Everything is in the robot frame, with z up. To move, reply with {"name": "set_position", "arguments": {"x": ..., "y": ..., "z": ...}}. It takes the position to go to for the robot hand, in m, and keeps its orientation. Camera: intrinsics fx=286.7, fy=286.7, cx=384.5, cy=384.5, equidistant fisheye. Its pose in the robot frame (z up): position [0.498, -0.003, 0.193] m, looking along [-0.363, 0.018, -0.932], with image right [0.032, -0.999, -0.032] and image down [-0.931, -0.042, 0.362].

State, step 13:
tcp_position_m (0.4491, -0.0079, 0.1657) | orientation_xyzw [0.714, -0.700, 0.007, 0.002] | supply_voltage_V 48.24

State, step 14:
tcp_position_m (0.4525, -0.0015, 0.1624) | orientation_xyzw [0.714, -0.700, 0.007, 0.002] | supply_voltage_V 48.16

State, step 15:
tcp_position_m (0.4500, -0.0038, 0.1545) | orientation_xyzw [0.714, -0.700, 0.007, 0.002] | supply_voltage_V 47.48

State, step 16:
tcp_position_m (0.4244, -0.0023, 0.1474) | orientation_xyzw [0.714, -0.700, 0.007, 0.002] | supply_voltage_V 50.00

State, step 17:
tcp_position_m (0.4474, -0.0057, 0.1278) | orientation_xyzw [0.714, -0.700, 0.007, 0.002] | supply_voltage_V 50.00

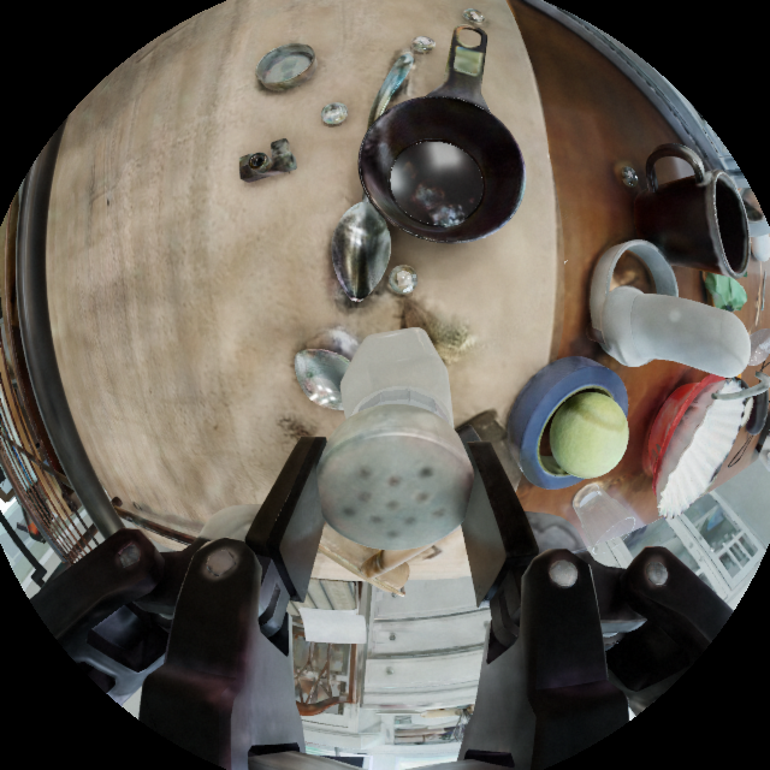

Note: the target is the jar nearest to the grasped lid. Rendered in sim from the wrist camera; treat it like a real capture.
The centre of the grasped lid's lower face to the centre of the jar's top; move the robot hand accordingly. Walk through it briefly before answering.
Now at (0.4474, -0.0057, 0.1278)
Move by (-0.0026, -0.0024, -0.0145)
x: 0.4474 - 0.0026 = 0.4448
y: -0.0057 - 0.0024 = -0.0081
z: 0.1278 - 0.0145 = 0.1133
=> {"name": "set_position", "arguments": {"x": 0.4448, "y": -0.0081, "z": 0.1133}}

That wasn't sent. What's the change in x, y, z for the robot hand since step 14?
(-0.0051, -0.0042, -0.0346)

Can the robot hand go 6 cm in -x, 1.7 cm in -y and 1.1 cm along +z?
{"name": "set_position", "arguments": {"x": 0.3874, "y": -0.0227, "z": 0.1388}}
